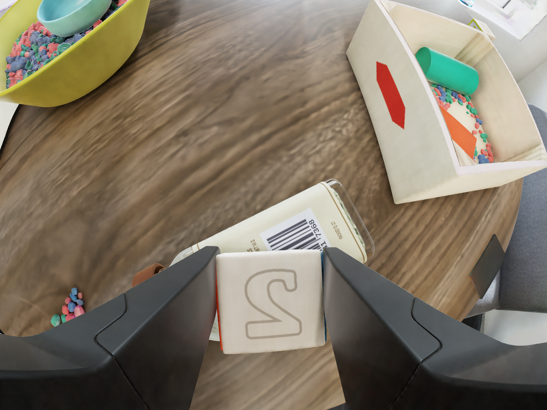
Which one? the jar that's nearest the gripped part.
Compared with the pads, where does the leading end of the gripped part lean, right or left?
left
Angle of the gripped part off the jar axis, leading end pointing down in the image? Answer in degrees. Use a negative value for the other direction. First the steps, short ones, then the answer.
Leading end at (263, 288)
20 mm back along its center line: (267, 297)
If it were straight, that would be at (267, 294)
The difference has a component of 2.9 px down in the image
At about 3.1 px/mm, that's 2.9 / 3.1 = 0.9 mm
Its rear end leans asin(0.9 / 20) = 3° that way, so its leading end points up in the image
Final answer: -3
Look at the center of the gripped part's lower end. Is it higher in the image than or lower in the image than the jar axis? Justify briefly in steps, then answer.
Leading end at (263, 288), jar at (266, 263)
Gap along the axis ≈ 1.8 mm
Pushed straight on, it lands at (263, 288)
Its miss has a component of 24.5 px down in the image
Scale that way ≈ 2.49 px/mm
Offset = 24.5 / 2.49 = 9.8 mm
Final answer: lower
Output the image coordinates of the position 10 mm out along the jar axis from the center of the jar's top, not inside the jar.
(268, 263)
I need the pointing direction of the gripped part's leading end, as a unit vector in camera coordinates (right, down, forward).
[-0.10, 0.17, 0.98]
